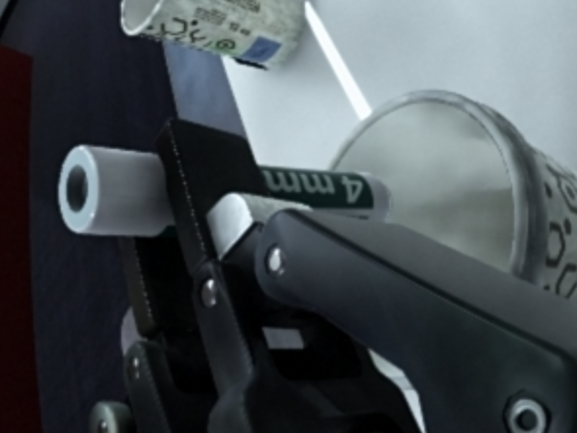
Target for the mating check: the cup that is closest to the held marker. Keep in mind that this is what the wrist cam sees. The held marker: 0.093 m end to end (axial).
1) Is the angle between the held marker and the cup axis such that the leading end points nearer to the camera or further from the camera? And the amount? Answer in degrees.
Further, 10°
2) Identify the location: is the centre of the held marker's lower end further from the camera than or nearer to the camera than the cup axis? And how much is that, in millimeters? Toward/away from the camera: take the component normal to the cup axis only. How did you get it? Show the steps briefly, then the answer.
Leading end at (371, 203), cup at (395, 235)
Gap along the axis ≈ 7.6 mm
Pushed straight in, it lands at (390, 208)
Its miss has a component of 11.0 px further from the camera
Scale that way ≈ 2.35 px/mm
Offset = 11.0 / 2.35 = 4.7 mm
=> Further, 4.7 mm
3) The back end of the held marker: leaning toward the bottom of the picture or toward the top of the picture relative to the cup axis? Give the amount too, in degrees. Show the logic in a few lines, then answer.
Leading end at (371, 203)
50 mm back along its center line: (237, 200)
If it were straight, that would be at (222, 164)
The difference has a component of 30.5 px toward the bottom of the picture
At about 4.09 px/mm, that's 30.5 / 4.09 = 7.5 mm
Its back end leans asin(7.5 / 50) = 9° that way, so its leading end points toward the top of the picture
=> Down, 9°
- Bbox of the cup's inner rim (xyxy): [306, 98, 513, 379]
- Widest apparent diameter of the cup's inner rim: 285 px
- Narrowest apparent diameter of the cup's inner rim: 201 px
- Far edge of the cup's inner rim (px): (311, 214)
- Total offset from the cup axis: 9.0 mm
